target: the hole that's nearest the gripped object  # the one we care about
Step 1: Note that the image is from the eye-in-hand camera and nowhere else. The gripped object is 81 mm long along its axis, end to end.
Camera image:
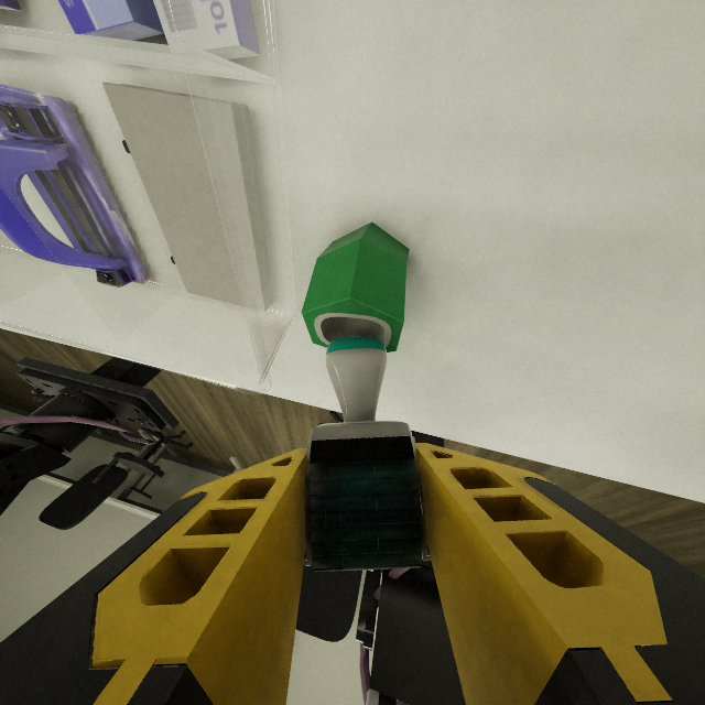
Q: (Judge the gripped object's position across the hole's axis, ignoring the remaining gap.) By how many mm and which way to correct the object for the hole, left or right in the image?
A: 2.1 mm left
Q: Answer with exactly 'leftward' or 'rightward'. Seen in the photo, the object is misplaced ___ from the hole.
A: rightward
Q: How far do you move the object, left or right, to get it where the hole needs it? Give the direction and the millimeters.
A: 2.1 mm left
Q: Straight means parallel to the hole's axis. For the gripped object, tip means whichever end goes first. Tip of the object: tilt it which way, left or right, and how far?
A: 9.9° to the right
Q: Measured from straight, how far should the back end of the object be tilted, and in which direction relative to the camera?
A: 1.5°, away from the camera
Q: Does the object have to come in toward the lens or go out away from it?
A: in
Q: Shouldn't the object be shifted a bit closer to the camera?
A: Yes
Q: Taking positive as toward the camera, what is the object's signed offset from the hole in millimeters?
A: -4.9 mm
